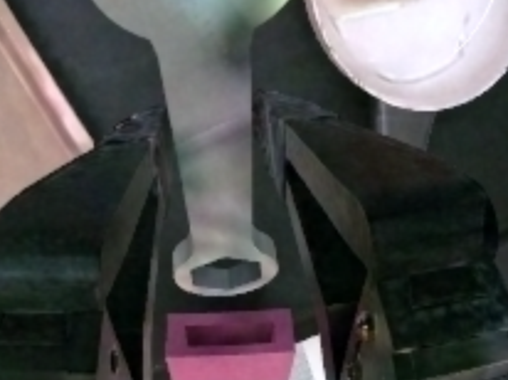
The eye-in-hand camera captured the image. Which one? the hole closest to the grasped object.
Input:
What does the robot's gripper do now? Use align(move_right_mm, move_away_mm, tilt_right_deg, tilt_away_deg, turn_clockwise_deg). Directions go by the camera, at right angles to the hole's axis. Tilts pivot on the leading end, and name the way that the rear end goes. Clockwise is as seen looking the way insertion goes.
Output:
align(0.9, -8.6, 1, 6, 3)

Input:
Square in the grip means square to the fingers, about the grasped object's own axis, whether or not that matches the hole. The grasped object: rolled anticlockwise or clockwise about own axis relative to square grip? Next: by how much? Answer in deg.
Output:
1° anticlockwise
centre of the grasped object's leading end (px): (227, 284)
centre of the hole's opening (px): (230, 334)
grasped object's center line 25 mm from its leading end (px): (224, 255)
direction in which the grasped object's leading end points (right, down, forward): [0.10, 0.72, 0.69]
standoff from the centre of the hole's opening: 27.7 mm
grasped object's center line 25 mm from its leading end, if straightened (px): (226, 248)
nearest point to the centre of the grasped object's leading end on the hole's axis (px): (229, 303)
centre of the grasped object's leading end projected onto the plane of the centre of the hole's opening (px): (227, 316)
